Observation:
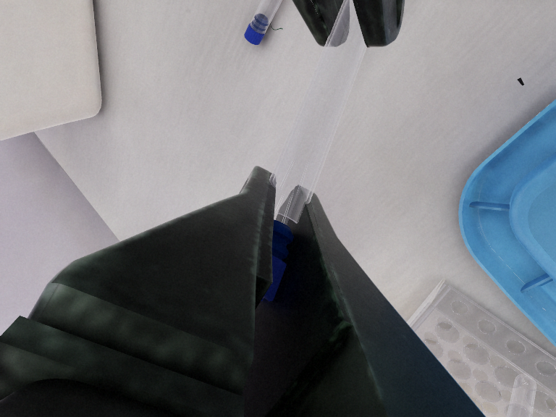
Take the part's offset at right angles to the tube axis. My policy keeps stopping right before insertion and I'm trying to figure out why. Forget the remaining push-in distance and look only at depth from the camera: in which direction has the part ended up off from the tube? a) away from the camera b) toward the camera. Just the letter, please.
b

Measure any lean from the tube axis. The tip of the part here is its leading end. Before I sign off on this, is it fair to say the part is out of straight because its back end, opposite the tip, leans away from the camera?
No
